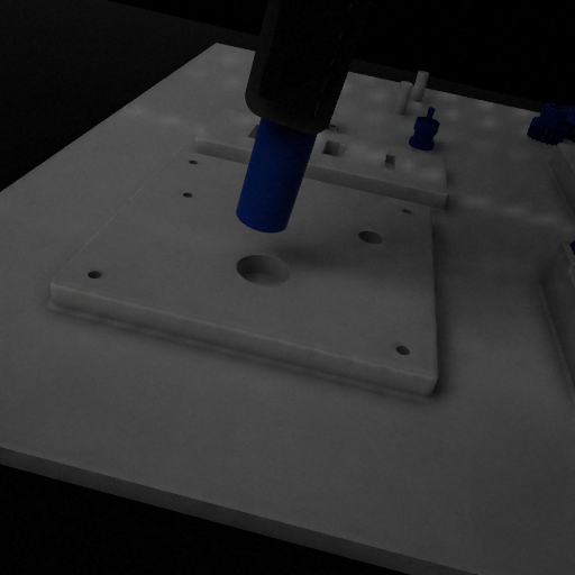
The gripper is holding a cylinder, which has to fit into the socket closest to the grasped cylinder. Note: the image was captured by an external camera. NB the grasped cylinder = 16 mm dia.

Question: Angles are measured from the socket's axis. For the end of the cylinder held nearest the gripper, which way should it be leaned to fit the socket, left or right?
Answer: left
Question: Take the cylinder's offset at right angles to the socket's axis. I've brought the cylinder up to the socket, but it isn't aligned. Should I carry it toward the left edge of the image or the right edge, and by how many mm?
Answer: The right edge, 3.2 mm
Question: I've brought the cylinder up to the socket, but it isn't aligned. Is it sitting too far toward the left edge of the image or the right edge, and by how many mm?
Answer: The left edge, 3.2 mm
